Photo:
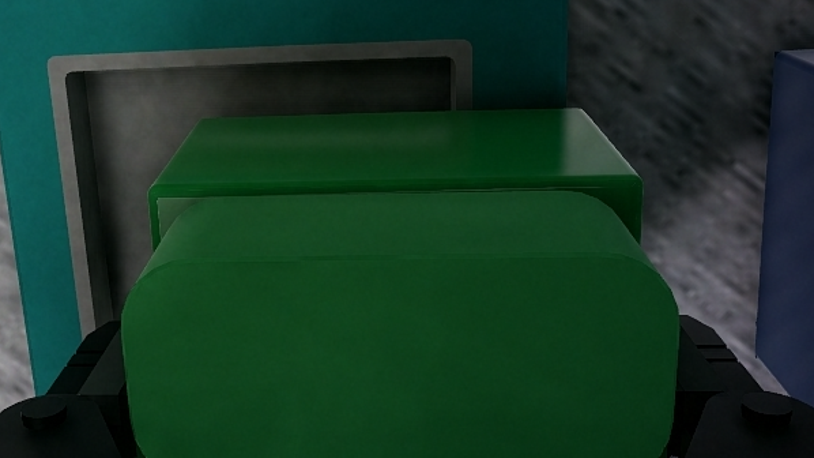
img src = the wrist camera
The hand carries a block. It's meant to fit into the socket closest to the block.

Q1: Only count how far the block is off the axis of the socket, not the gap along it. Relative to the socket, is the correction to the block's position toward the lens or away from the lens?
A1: Toward the lens
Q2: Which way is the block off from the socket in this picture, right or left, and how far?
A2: Right, 21.9 mm
